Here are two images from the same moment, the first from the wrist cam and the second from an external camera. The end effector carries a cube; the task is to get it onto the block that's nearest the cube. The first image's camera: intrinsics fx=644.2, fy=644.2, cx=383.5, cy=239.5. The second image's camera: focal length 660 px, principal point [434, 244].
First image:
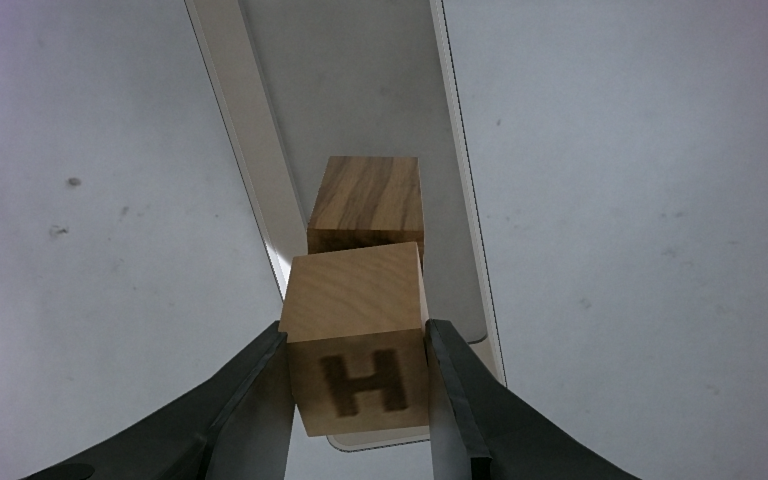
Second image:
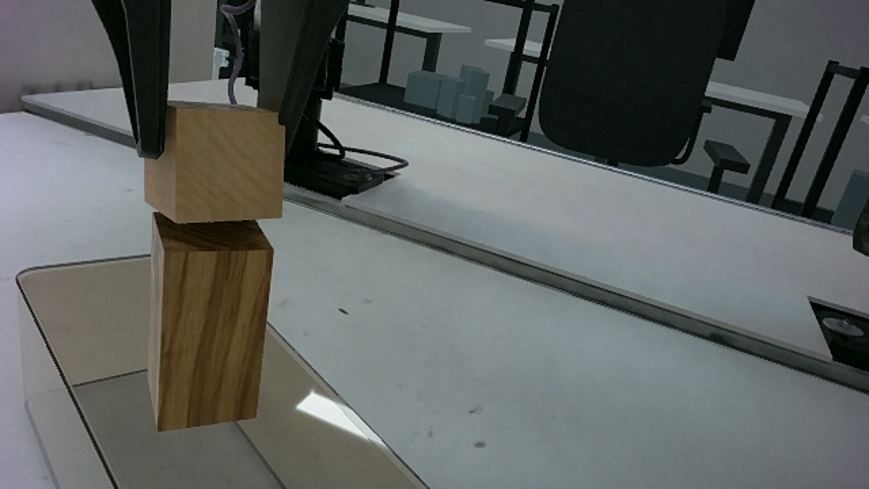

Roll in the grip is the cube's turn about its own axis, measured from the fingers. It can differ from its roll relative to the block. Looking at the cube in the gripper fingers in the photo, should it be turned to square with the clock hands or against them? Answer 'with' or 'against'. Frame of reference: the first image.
with
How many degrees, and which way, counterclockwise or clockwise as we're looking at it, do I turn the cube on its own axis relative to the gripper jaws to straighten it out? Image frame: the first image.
9.3 degrees clockwise
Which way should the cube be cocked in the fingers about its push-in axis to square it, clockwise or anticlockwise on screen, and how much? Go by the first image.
clockwise, 9.3°
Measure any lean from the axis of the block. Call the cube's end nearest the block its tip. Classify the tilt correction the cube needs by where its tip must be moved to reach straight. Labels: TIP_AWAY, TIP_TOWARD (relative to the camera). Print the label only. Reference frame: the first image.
TIP_AWAY
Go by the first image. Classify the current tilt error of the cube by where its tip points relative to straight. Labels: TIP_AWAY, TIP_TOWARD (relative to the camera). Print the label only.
TIP_TOWARD
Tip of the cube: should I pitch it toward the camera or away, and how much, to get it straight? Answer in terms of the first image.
Away, 9.9°
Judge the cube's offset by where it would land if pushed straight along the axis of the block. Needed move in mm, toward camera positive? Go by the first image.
0.8 mm
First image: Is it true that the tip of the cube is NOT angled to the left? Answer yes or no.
no
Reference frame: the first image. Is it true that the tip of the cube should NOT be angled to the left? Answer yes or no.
yes
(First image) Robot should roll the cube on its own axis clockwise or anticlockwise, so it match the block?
clockwise
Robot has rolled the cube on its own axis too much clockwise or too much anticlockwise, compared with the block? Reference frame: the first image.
anticlockwise
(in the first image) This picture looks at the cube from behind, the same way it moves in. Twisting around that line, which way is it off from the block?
Counterclockwise.
